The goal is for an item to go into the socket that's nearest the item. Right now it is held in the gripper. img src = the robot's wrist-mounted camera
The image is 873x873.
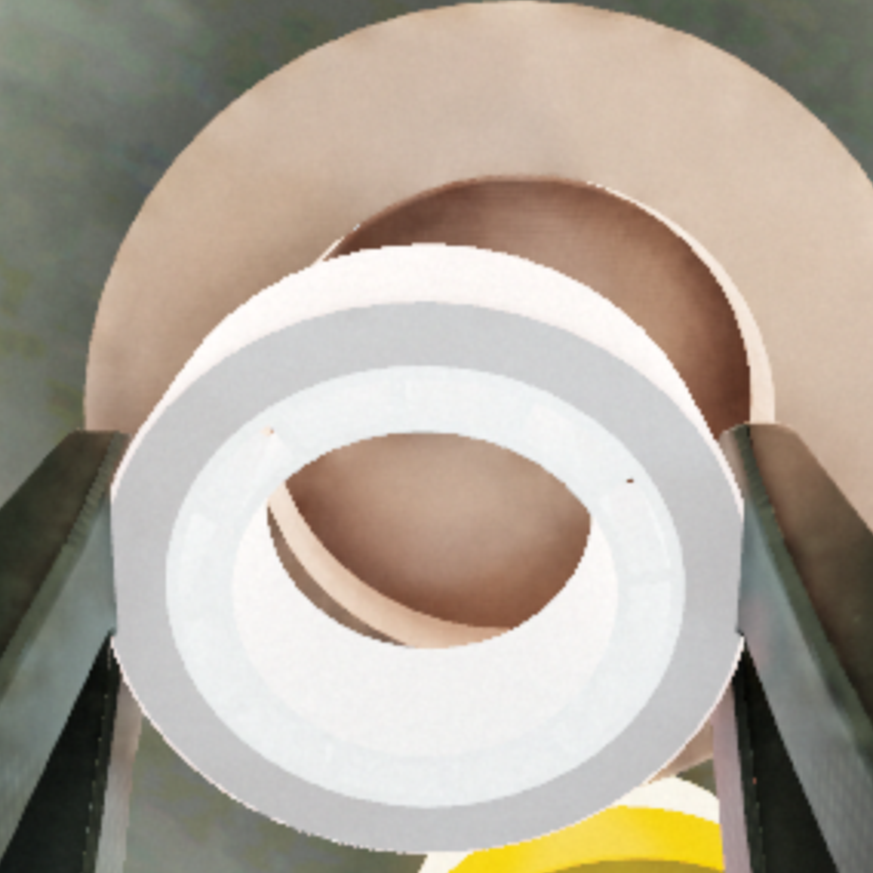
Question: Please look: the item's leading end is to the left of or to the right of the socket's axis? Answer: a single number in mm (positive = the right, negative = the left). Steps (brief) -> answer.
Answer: Leading end at [429, 510], socket at [516, 427]
Gap along the axis ≈ 14.4 mm
Pushed straight in, it lands at [433, 470]
Its miss has a component of 83.1 px to the left
Scale that way ≈ 11.53 px/mm
Offset = 83.1 / 11.53 = 7.2 mm
Answer: -7.2
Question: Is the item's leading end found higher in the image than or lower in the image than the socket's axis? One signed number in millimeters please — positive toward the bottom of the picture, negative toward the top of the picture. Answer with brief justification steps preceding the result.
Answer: Leading end at [429, 510], socket at [516, 427]
Gap along the axis ≈ 14.4 mm
Pushed straight in, it lands at [433, 470]
Its miss has a component of 42.6 px toward the bottom of the picture
Scale that way ≈ 10.77 px/mm
Offset = 42.6 / 10.77 = 4.0 mm
Answer: +4.0
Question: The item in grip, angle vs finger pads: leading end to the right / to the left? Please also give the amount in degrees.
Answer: 0°
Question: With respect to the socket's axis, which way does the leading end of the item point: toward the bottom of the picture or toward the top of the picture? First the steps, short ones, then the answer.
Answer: Leading end at [429, 510]
10 mm back along its center line: [426, 560]
If it were straight, that would be at [426, 544]
The difference has a component of 16.7 px toward the bottom of the picture
At about 12.87 px/mm, that's 16.7 / 12.87 = 1.3 mm
Its back end leans asin(1.3 / 10) = 7° that way, so its leading end points toward the top of the picture
Answer: Up
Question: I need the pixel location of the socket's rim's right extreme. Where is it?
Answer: [775, 416]
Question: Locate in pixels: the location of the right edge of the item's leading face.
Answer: [712, 502]
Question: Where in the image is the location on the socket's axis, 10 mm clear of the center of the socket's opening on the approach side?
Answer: [520, 451]
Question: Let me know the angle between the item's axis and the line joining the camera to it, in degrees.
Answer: 22
